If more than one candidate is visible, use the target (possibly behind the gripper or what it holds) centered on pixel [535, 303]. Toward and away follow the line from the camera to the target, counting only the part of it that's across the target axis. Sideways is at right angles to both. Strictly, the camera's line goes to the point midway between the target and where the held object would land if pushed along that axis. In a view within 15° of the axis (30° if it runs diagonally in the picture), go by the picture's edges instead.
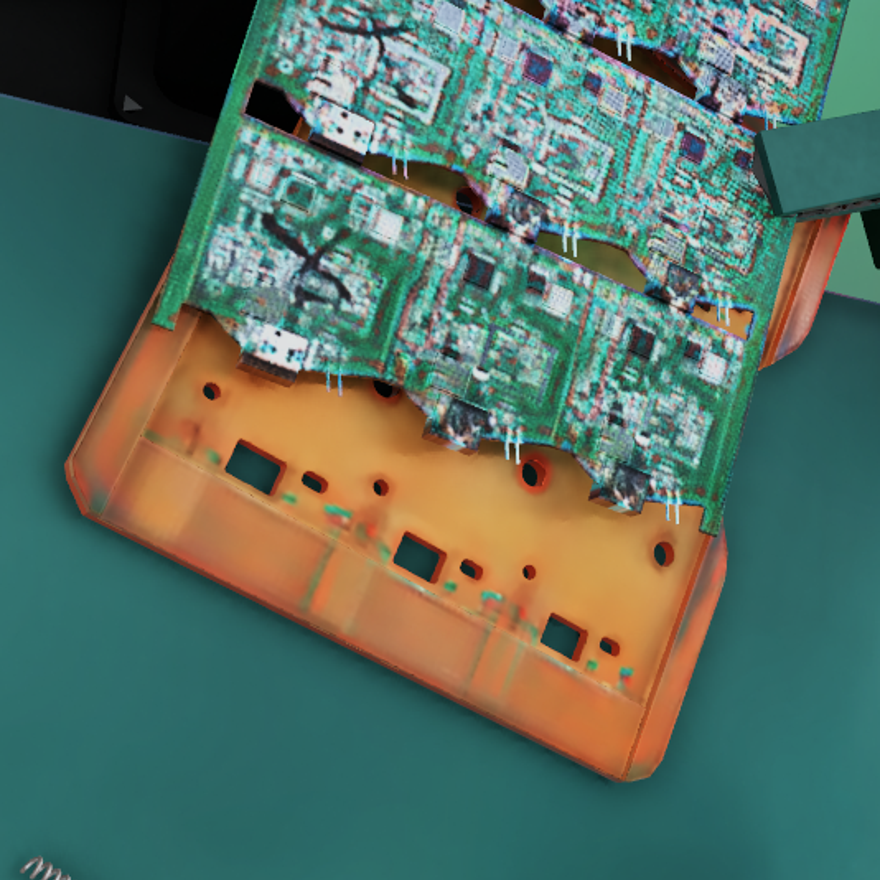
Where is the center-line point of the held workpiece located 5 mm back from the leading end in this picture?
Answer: (561, 169)
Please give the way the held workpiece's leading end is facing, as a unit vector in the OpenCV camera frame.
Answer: [-0.45, 0.05, 0.89]
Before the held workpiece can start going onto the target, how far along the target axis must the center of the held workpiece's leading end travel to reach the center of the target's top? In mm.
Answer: 18.7 mm
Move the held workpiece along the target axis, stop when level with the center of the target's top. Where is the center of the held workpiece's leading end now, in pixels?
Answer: (521, 196)
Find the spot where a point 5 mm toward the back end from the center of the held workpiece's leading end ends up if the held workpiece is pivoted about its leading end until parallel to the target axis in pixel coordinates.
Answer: (564, 169)
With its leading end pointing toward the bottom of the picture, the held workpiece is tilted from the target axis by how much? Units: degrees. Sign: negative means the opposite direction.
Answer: 4
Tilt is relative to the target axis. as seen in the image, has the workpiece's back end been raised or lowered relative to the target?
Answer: it's been raised.
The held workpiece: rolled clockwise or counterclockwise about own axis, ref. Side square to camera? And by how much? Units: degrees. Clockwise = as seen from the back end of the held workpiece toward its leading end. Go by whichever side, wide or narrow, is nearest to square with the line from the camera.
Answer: 29 degrees counterclockwise
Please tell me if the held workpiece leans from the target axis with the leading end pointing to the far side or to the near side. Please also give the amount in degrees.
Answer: 8 degrees to the far side
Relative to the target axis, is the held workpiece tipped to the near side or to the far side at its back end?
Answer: Near side
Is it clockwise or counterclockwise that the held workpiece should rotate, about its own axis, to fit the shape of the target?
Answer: Clockwise
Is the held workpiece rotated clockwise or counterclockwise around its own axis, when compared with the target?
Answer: Counterclockwise
